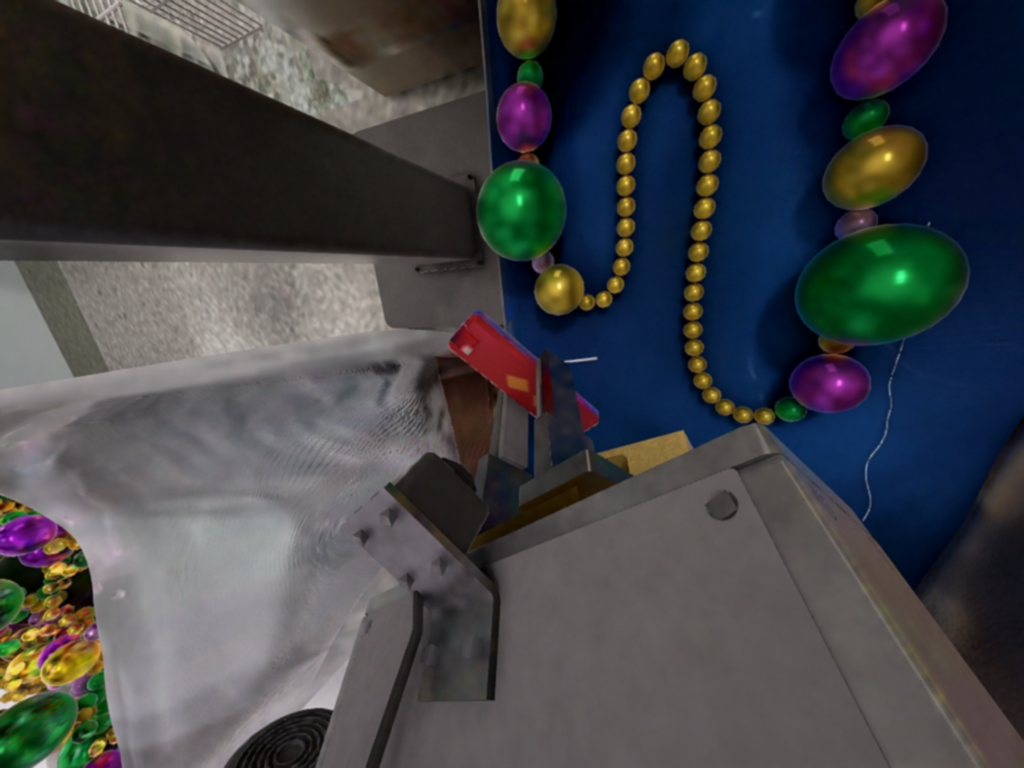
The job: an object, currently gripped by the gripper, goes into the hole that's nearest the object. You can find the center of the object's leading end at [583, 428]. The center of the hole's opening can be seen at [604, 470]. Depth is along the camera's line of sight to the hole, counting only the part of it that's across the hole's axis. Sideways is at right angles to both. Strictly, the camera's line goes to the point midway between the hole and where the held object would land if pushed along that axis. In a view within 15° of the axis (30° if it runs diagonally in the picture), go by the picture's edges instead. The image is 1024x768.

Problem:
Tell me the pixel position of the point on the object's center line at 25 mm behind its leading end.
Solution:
[548, 399]

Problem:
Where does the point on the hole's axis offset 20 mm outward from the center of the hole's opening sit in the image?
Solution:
[587, 452]

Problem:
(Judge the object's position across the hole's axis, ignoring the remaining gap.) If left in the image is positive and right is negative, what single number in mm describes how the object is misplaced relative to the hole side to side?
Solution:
-6.7 mm

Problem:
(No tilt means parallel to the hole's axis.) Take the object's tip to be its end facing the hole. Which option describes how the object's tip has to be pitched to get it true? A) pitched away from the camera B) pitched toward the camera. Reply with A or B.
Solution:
A

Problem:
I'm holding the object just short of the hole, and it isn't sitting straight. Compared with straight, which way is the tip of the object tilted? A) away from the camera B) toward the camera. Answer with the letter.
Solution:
B

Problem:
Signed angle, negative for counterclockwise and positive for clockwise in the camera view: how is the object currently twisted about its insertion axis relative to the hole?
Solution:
-3°

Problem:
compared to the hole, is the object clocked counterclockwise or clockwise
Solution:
counterclockwise

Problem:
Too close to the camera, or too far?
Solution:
Too far.

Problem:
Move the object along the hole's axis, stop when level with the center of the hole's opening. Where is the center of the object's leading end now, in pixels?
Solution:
[604, 452]

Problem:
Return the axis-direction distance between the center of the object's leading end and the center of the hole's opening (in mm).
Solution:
25.9

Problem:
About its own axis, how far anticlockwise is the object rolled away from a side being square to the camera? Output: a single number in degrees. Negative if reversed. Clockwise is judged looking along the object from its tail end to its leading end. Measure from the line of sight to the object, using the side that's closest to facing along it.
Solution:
-32

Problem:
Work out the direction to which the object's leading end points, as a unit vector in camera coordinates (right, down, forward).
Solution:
[0.75, 0.61, 0.27]
